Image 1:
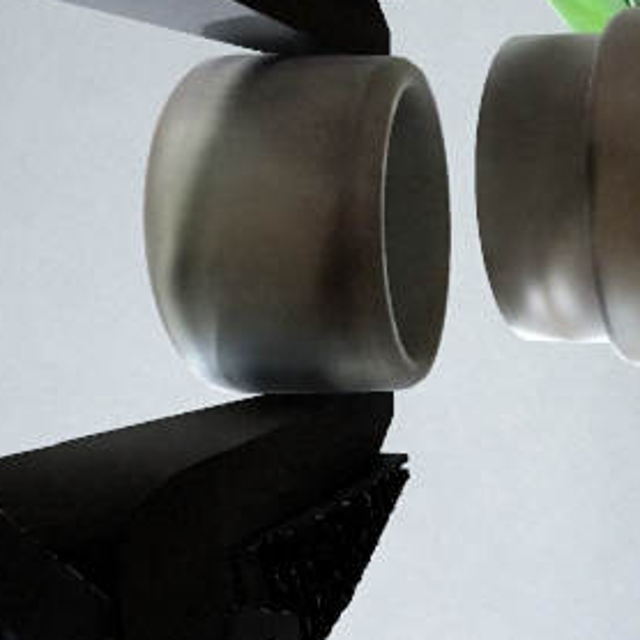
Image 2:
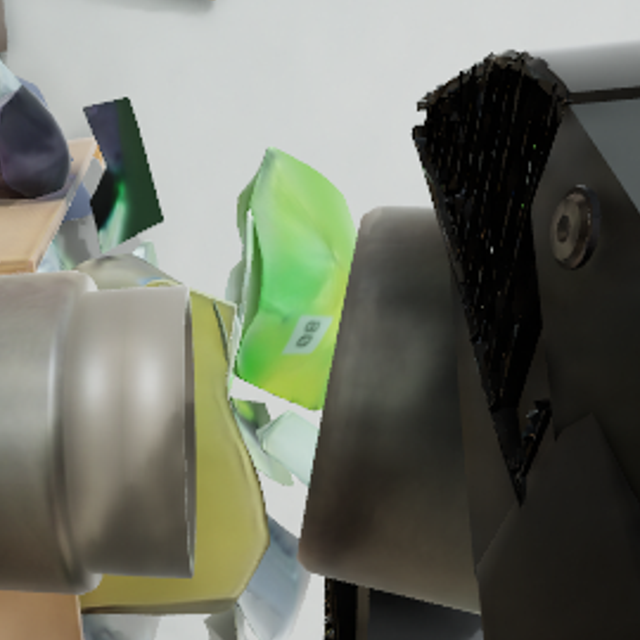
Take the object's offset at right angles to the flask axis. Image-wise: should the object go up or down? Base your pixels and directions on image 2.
Down

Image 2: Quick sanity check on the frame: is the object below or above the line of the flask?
Above

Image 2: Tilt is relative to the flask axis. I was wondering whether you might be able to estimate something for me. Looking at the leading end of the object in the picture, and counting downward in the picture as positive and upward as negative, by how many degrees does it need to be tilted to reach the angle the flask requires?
+11°

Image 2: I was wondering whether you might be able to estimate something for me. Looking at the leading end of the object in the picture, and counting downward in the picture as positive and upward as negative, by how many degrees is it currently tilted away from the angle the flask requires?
-11°

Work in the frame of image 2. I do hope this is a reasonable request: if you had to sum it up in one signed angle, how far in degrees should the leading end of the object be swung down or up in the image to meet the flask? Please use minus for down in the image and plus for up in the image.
-11°

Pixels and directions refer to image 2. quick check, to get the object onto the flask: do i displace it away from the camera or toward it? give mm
away from the camera, 1.9 mm

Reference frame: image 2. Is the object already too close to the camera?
Yes

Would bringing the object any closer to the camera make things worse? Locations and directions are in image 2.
Yes

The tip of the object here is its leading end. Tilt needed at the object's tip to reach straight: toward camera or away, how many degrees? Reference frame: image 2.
Toward, 8°
